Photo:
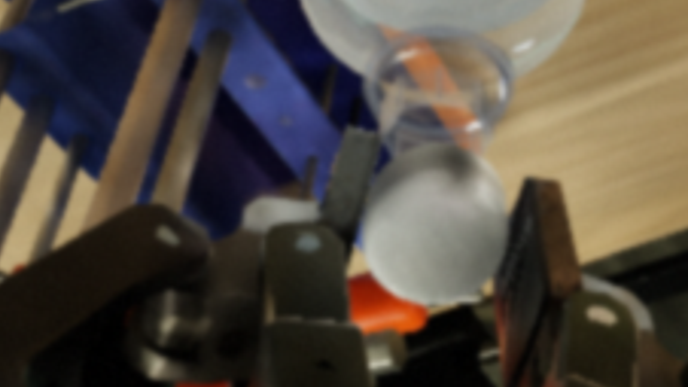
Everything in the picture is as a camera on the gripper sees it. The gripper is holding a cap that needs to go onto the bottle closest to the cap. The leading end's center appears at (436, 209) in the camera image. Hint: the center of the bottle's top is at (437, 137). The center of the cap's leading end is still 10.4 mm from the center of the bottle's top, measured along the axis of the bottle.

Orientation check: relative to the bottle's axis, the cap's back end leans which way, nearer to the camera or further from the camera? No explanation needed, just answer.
Nearer
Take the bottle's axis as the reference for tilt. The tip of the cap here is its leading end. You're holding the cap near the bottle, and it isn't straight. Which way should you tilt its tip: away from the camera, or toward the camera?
toward
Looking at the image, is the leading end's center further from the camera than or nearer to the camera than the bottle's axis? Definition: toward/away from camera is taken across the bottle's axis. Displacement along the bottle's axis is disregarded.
Further
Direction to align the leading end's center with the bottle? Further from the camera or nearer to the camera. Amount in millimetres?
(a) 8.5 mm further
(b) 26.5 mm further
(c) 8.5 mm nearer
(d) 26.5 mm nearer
c
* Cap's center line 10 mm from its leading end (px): (436, 235)
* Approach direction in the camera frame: [-0.01, -0.66, 0.75]
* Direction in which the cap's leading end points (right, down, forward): [-0.03, -0.27, 0.96]
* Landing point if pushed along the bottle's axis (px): (437, 166)
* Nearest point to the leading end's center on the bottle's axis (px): (436, 180)
